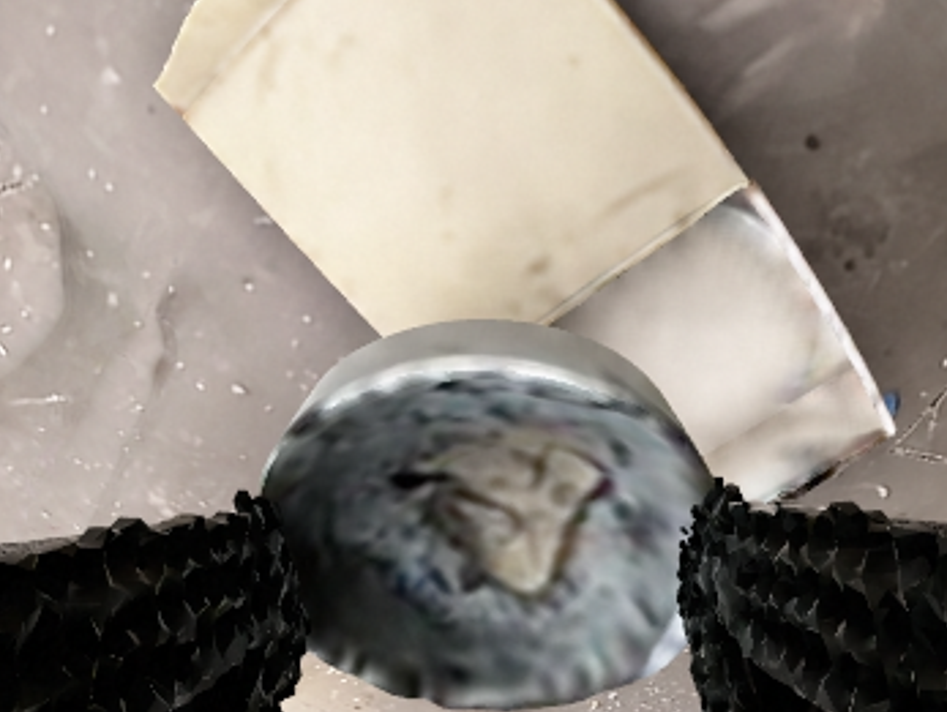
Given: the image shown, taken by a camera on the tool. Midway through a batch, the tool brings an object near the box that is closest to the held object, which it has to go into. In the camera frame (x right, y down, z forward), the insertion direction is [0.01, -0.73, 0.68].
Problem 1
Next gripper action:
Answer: Tilt the object's back end 6° away from the viewer, pivoting on its leading end. Shift the object 26.7 mm to the right and 12.8 mm away from the viewer. Then slide it straight in.
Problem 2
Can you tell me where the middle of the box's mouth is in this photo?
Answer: [688, 409]
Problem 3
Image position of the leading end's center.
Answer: [496, 492]
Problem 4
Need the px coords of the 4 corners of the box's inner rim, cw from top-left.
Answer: [445, 392], [743, 187], [892, 430], [644, 565]
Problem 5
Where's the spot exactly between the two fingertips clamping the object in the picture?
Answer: [492, 562]
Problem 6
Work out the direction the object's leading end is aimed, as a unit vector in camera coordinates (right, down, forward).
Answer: [0.02, -0.65, 0.76]
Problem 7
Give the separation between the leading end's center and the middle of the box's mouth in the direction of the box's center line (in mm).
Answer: 24.3 mm
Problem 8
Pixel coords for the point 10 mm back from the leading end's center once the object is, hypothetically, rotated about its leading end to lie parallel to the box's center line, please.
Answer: [496, 557]
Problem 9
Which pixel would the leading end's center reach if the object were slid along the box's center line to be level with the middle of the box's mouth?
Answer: [494, 369]
